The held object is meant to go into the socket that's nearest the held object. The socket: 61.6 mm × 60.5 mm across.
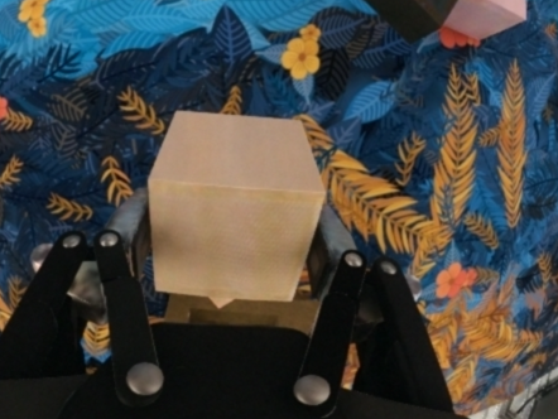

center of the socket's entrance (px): [231, 348]
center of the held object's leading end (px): [226, 251]
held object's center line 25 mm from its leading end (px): [231, 213]
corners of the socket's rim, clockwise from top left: [189, 307], [278, 314], [280, 391], [175, 382]
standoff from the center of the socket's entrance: 84.2 mm
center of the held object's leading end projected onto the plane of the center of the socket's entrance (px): [216, 341]
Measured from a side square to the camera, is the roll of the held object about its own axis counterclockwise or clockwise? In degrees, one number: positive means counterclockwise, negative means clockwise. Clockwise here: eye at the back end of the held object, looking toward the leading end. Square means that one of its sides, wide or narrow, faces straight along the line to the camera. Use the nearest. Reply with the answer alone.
2
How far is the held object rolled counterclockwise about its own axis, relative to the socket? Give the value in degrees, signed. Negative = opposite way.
1
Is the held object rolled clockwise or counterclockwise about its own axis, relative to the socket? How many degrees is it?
counterclockwise, 1 degree
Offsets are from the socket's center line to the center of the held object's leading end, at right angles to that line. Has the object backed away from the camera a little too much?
Yes
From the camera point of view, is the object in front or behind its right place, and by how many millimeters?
Behind, 3.6 mm
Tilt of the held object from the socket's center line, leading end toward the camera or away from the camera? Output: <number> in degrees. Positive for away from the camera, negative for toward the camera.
2
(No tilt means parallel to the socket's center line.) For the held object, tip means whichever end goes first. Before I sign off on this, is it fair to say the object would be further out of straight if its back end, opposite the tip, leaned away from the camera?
No
